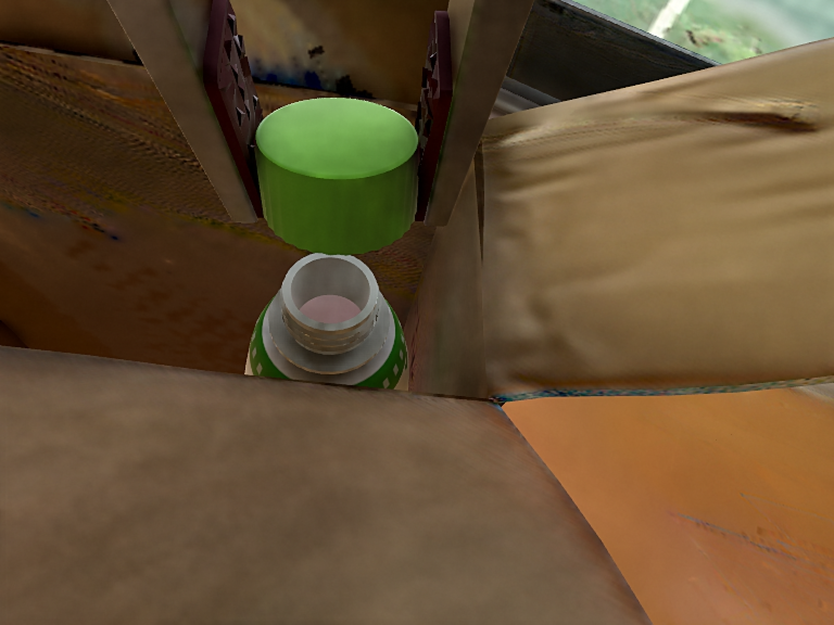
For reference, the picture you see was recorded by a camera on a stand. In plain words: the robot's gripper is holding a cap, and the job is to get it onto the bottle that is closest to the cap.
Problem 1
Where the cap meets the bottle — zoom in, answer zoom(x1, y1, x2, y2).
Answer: zoom(180, 100, 460, 380)
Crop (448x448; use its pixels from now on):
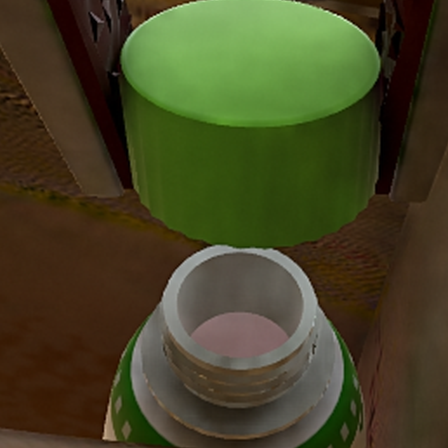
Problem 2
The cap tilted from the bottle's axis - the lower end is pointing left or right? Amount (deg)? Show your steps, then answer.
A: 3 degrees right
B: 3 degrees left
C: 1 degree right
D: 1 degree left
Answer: Lower end at (257, 169)
10 mm back along its center line: (254, 101)
If it were straight, that would be at (259, 112)
The difference has a component of 5.0 px left
At about 8.4 px/mm, that's 5.0 / 8.4 = 0.6 mm
Its rear end leans asin(0.6 / 10) = 3° that way, so its lower end points right
Final answer: A
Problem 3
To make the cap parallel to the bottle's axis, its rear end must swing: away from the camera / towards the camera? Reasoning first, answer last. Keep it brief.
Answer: If it were straight, the cap would be seen about 42° from end-on
It's seen about 54° from end-on
Its rear end leans 54 - 42 = 12° away from the camera, so its lower end points towards the camera
Final answer: Towards
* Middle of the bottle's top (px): (240, 302)
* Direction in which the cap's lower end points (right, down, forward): [-0.08, 0.67, 0.74]
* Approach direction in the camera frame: [-0.15, 0.50, 0.85]
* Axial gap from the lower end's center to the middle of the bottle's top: 32.5 mm
